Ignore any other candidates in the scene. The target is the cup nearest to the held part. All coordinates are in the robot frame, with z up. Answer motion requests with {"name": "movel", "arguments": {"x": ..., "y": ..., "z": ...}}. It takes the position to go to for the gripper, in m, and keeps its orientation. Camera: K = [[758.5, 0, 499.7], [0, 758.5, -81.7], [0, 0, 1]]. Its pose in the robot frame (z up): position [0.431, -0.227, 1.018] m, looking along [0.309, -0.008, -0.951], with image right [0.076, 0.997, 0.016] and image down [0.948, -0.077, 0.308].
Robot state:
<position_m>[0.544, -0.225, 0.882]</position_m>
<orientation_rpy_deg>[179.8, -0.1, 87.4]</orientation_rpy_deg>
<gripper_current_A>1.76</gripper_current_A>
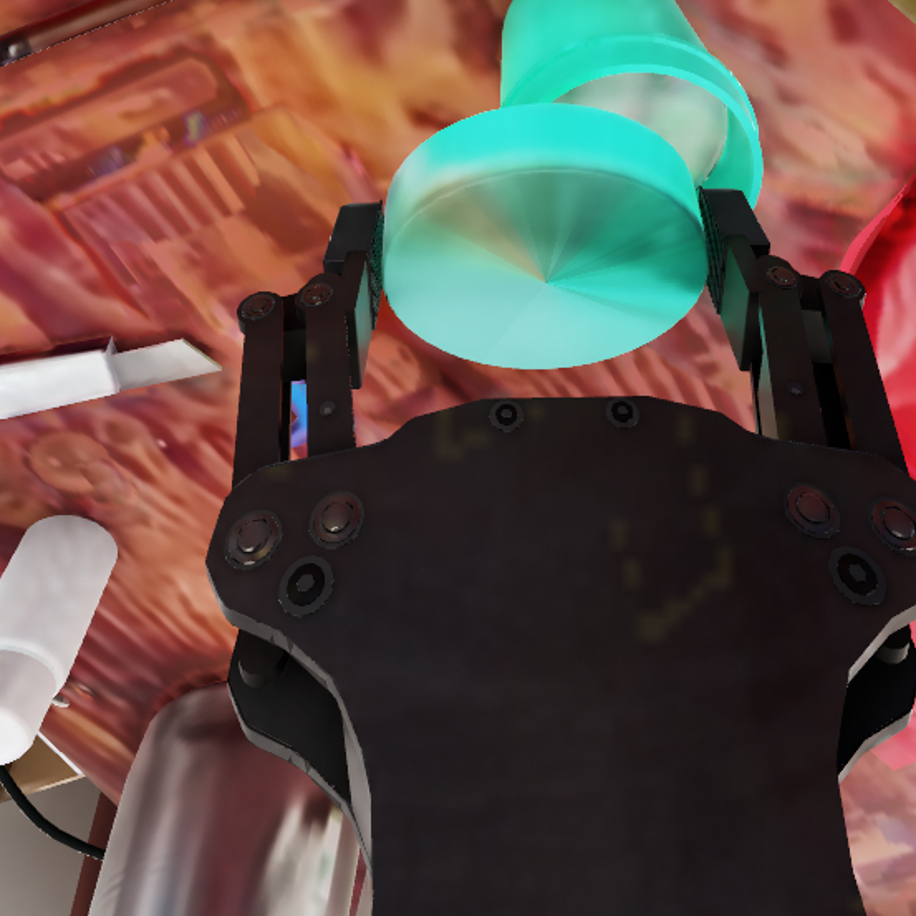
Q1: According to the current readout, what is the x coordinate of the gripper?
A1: 0.544 m

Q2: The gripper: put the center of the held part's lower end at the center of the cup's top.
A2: {"name": "movel", "arguments": {"x": 0.544, "y": -0.204, "z": 0.873}}
